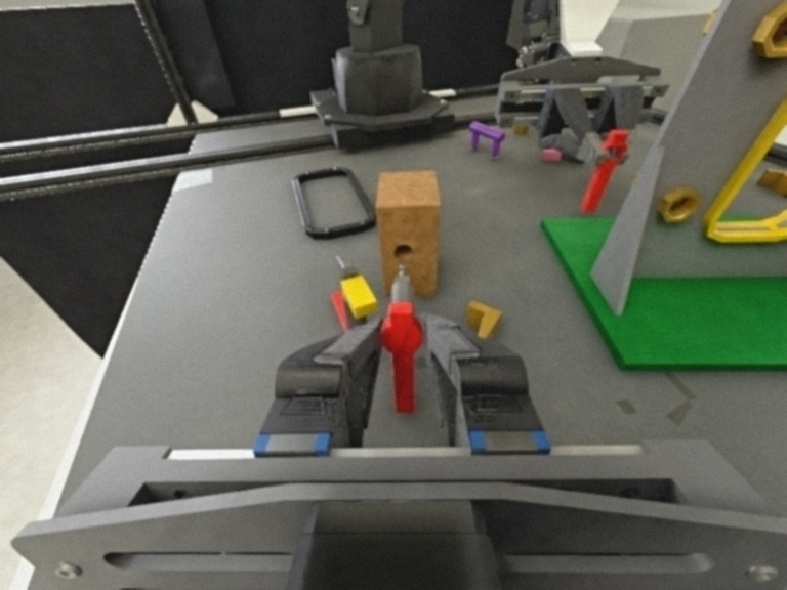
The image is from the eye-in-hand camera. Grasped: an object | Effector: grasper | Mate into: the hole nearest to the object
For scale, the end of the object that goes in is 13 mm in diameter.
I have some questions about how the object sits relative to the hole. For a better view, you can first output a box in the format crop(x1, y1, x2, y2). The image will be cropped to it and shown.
crop(330, 220, 440, 330)
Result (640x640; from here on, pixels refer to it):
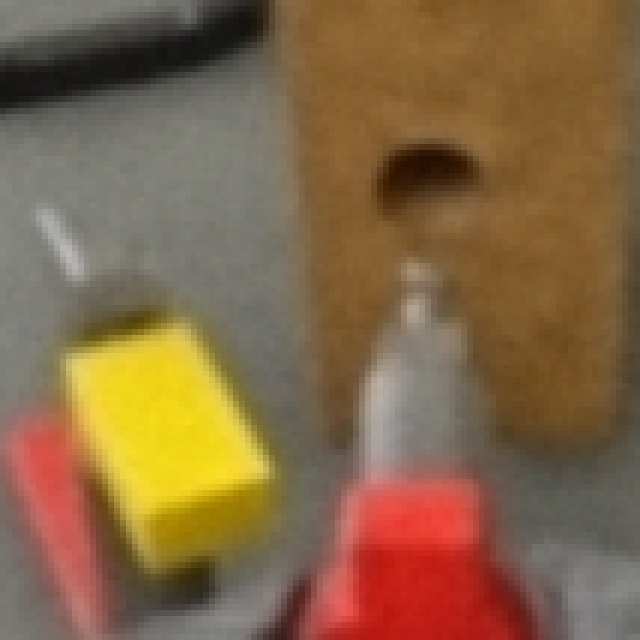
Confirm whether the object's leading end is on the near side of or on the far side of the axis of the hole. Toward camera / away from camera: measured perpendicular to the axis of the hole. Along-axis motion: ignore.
far side
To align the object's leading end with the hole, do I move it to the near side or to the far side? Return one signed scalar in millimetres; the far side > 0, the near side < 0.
-2.0
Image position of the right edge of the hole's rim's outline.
[486, 189]
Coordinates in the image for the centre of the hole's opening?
[429, 189]
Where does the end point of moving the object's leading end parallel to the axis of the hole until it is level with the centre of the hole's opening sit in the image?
[425, 202]
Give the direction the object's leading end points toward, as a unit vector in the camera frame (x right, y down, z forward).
[0.03, -0.52, 0.85]
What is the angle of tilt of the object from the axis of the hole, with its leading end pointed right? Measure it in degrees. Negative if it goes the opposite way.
0
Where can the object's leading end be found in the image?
[425, 292]
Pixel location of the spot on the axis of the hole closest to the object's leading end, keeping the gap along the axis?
[429, 278]
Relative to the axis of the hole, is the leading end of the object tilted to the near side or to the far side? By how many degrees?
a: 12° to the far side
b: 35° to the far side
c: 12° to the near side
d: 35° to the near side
a
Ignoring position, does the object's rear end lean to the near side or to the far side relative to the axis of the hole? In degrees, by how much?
near side, 12°
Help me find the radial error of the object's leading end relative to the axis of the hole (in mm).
2.1 mm
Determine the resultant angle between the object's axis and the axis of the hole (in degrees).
12°
